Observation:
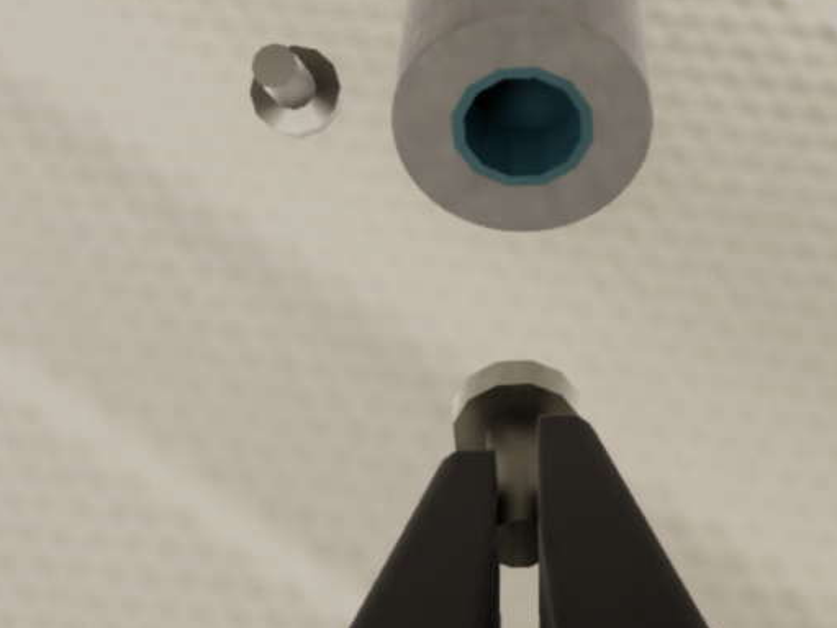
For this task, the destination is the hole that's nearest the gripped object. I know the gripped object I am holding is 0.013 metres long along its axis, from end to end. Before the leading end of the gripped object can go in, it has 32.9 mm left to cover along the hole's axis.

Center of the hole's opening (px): (522, 128)
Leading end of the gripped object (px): (517, 409)
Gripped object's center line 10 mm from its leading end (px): (518, 510)
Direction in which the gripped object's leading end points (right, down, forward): [-0.02, -0.52, 0.85]
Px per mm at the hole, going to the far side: 9.7
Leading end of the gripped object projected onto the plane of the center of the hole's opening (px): (519, 151)
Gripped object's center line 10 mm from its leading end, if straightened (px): (516, 512)
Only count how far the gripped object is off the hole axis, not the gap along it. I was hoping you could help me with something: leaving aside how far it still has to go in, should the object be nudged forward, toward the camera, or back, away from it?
forward
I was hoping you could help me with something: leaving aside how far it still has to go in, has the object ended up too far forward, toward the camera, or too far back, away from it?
back
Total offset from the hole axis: 2 mm
